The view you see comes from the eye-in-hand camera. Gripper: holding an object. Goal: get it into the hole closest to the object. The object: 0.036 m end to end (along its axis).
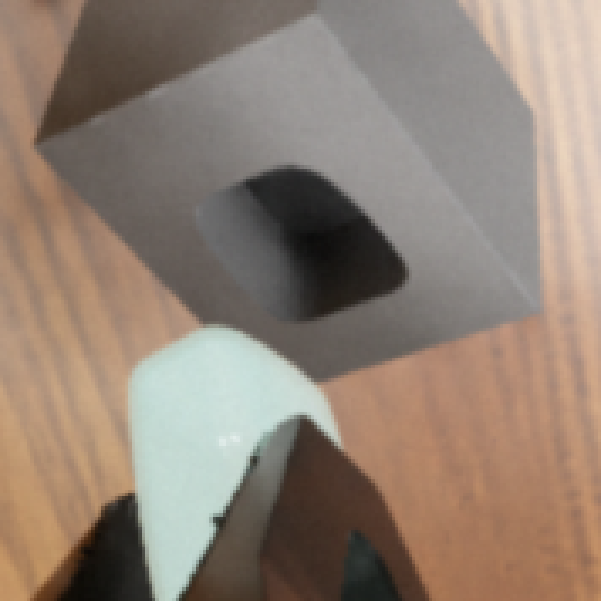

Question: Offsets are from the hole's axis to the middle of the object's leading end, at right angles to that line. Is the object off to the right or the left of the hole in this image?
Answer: The left

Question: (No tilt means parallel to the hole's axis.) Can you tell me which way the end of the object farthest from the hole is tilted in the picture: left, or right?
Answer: Right

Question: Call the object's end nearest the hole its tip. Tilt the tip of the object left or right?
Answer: Right

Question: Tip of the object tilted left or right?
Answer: Left

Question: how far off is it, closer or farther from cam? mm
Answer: farther, 10.5 mm

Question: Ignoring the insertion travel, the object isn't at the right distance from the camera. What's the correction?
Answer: Bring it closer to the camera.
